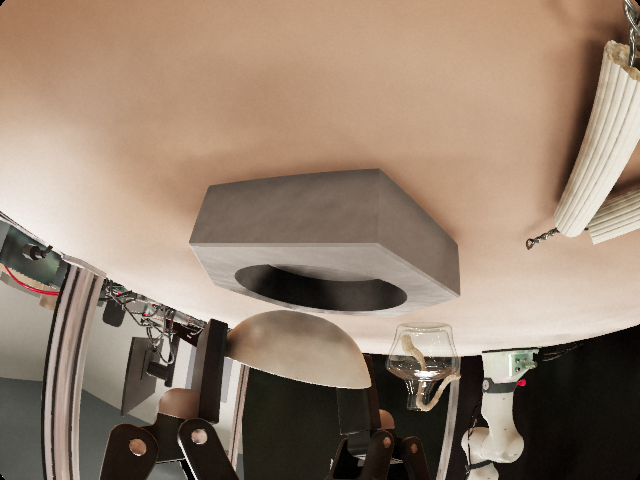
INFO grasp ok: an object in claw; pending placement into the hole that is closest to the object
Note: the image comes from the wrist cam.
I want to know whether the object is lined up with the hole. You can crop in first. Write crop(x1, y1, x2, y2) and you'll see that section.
crop(130, 140, 450, 460)
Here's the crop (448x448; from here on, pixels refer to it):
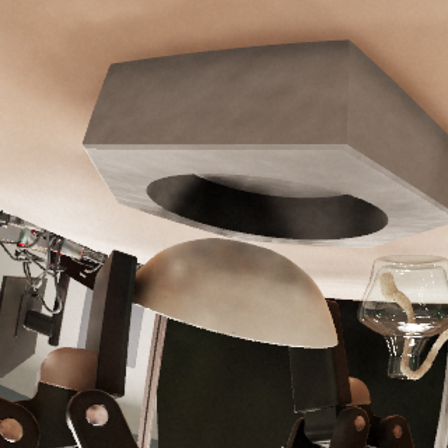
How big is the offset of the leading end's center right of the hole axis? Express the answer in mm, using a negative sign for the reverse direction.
-4.5
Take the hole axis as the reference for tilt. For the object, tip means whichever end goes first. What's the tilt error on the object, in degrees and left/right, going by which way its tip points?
5° right
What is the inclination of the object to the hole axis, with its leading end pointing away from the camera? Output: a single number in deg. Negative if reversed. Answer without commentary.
-1
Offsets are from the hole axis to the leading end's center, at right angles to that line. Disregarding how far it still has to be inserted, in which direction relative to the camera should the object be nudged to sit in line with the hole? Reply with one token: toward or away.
toward
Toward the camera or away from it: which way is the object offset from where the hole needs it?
Away
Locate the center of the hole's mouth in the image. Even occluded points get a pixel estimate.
(265, 216)
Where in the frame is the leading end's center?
(245, 245)
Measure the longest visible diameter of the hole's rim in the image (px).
244 px
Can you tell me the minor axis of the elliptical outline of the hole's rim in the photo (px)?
58 px
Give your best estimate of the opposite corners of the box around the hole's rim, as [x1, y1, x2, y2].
[146, 174, 388, 240]
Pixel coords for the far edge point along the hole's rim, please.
(261, 236)
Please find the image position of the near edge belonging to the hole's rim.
(274, 178)
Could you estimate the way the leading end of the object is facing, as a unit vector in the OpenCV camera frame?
[0.21, -0.90, 0.39]
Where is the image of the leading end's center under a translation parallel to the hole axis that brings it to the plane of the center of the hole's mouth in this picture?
(248, 228)
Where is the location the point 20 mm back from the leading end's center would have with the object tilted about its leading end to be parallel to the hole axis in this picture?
(236, 308)
